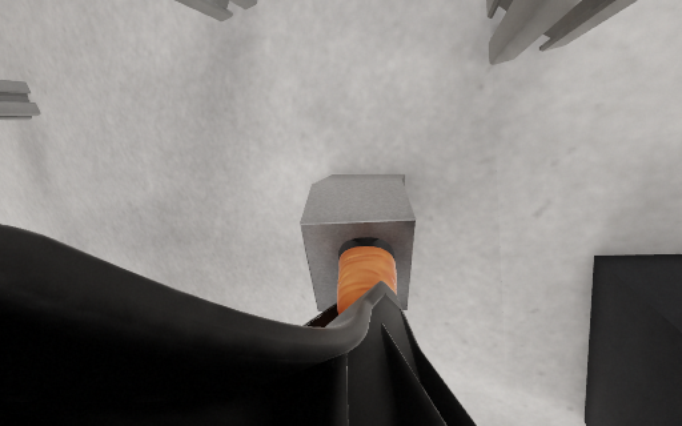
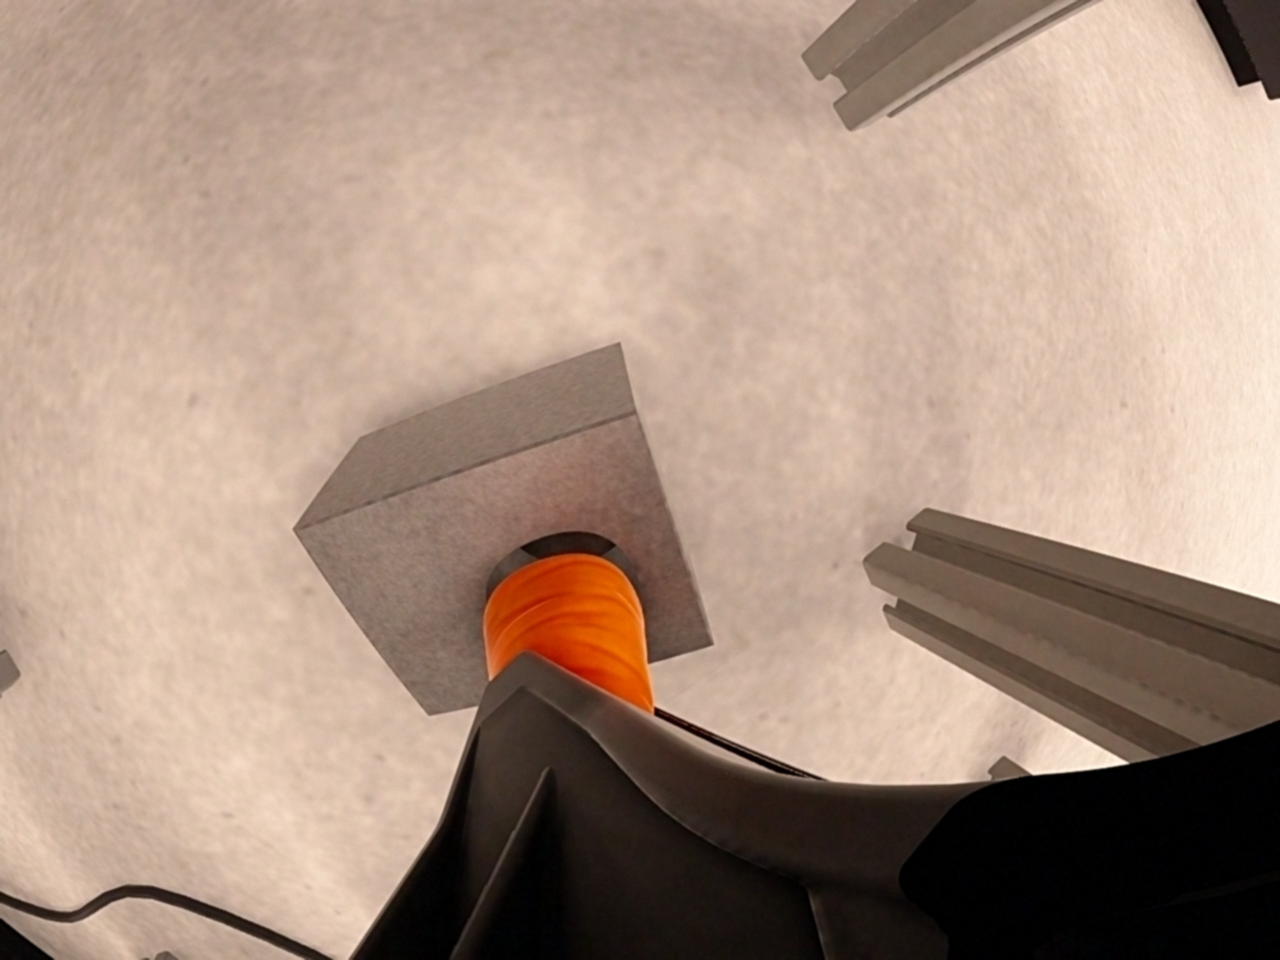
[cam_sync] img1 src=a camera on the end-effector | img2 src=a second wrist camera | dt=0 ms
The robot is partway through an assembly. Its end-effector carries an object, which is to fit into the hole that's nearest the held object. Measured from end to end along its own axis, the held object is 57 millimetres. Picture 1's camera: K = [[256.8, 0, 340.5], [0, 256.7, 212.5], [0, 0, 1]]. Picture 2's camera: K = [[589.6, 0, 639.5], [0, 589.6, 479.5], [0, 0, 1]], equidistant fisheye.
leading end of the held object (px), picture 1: (366, 266)
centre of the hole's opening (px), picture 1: (365, 259)
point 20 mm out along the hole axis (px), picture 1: (366, 286)
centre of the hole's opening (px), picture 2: (563, 596)
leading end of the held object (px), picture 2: (563, 616)
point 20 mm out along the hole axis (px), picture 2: (562, 667)
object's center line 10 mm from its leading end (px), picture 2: (565, 649)
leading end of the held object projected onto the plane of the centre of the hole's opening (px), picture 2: (563, 597)
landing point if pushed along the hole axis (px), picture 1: (365, 259)
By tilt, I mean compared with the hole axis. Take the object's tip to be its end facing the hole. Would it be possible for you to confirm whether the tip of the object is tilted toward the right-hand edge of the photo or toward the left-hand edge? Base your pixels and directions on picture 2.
It is tilted toward the left-hand edge.
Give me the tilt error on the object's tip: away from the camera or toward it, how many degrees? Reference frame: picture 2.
Away from the camera, 3°
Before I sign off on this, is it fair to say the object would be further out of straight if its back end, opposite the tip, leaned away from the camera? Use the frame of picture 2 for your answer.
No
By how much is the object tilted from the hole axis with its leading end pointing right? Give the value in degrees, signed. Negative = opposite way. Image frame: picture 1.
2
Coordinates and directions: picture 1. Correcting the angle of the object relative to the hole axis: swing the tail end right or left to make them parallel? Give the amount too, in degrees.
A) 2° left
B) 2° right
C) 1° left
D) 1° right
B
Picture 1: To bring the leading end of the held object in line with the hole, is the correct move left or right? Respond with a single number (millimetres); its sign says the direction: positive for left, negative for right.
0.3
